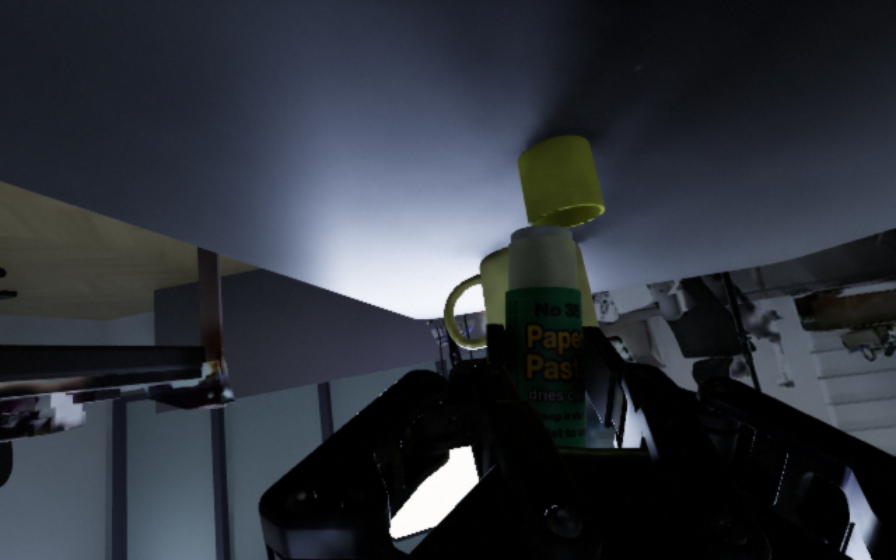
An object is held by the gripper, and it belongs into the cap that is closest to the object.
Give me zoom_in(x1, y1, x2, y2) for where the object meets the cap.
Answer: zoom_in(420, 150, 710, 440)
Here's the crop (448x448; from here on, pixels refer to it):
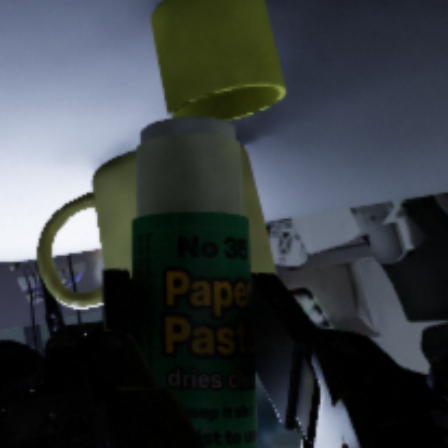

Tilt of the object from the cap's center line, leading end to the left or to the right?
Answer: Right

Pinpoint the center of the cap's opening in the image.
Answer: (226, 106)

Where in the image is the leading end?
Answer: (186, 129)

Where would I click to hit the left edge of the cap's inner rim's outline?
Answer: (173, 118)

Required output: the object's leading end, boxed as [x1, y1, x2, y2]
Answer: [140, 115, 235, 142]

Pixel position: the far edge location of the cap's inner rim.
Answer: (227, 119)

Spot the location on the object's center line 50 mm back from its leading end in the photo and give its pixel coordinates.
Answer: (191, 319)

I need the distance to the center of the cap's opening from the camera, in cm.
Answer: 17.5 cm

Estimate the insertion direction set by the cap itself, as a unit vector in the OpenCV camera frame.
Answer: [-0.15, -0.97, 0.18]

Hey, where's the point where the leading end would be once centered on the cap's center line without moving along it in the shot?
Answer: (229, 120)

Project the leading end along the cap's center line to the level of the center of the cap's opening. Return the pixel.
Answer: (184, 115)

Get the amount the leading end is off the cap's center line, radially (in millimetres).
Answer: 11.0 mm
